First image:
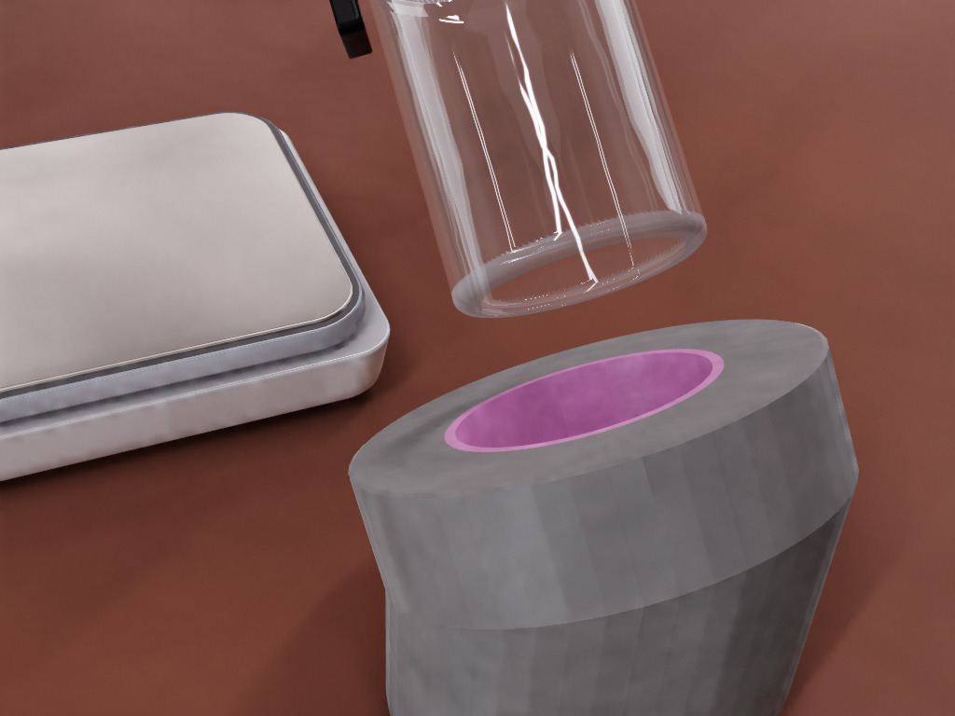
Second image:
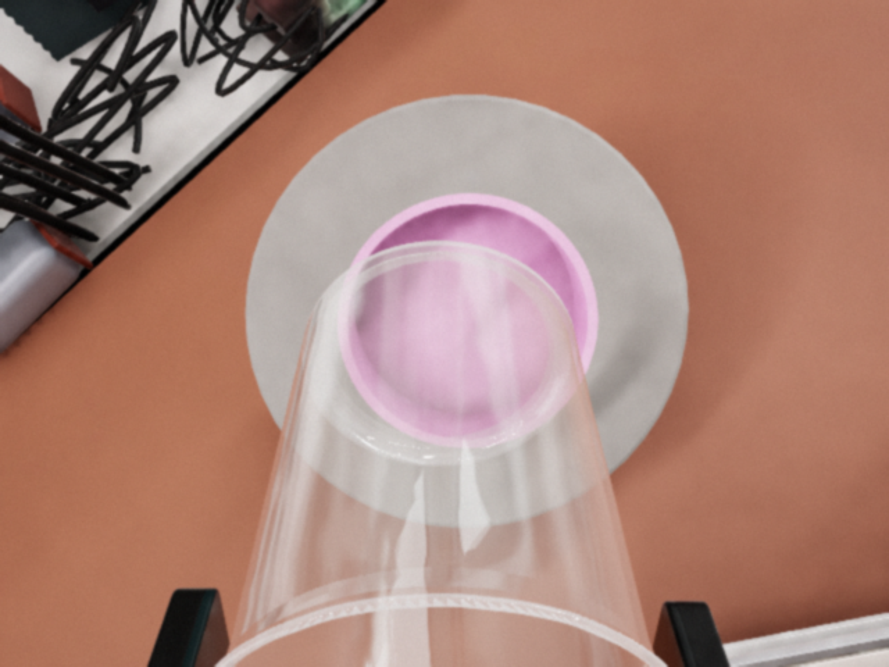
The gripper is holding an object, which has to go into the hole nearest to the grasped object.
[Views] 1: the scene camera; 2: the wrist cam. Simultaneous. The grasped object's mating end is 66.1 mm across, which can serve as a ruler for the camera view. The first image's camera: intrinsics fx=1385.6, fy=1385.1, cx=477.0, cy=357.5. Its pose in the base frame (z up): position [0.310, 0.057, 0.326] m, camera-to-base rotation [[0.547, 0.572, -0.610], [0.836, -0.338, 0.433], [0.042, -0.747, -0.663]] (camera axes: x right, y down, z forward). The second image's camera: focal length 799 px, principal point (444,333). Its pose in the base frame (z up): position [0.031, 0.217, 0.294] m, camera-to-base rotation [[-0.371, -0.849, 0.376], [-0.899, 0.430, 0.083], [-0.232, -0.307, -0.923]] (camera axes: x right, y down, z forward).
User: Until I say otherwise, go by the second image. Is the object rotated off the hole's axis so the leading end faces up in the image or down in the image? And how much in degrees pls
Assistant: Up, 21.4°
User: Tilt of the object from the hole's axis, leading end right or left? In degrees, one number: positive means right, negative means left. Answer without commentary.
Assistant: 1.0
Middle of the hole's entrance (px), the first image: (582,397)
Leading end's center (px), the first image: (582,277)
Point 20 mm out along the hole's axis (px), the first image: (561,323)
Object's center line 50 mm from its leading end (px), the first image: (528,95)
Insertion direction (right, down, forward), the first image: [0.28, 0.94, 0.20]
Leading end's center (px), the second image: (440,355)
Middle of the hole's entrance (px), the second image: (468,325)
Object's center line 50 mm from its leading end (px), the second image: (440,508)
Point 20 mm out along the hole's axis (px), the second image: (472,343)
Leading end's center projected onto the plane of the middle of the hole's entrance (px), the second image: (438,328)
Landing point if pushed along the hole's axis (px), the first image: (613,387)
